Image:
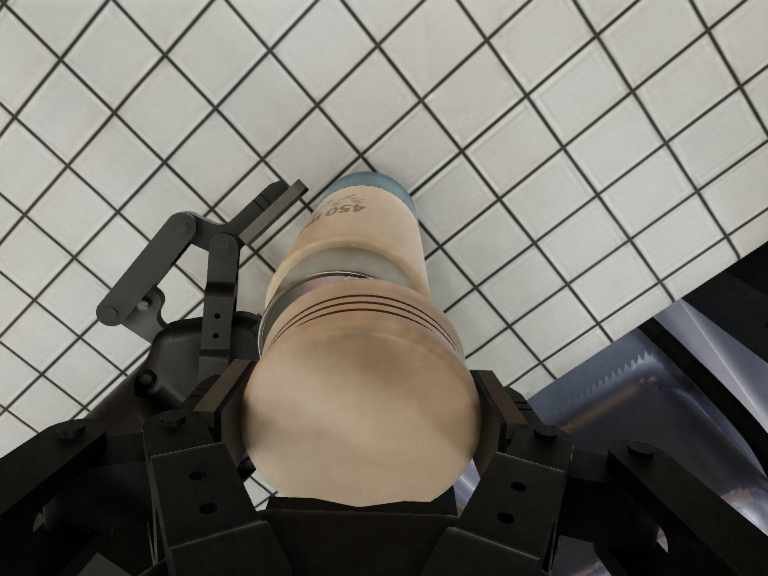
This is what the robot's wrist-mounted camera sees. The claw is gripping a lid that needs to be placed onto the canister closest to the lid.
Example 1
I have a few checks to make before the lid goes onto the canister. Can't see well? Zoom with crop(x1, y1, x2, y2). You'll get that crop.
crop(150, 130, 580, 560)
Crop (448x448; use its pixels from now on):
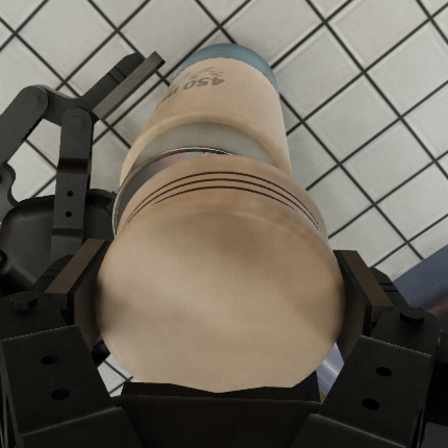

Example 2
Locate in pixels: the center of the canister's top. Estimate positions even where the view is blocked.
[199, 229]

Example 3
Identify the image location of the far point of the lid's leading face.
[209, 334]

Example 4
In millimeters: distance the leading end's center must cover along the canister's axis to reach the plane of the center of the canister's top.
8.3 mm

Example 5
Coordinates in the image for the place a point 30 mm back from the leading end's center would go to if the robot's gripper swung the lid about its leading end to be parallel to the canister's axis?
[216, 314]

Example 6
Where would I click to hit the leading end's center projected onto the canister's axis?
[197, 242]

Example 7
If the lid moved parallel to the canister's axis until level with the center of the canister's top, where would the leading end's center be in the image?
[224, 237]

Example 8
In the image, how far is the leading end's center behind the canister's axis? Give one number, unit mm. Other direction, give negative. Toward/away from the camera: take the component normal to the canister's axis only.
1.8
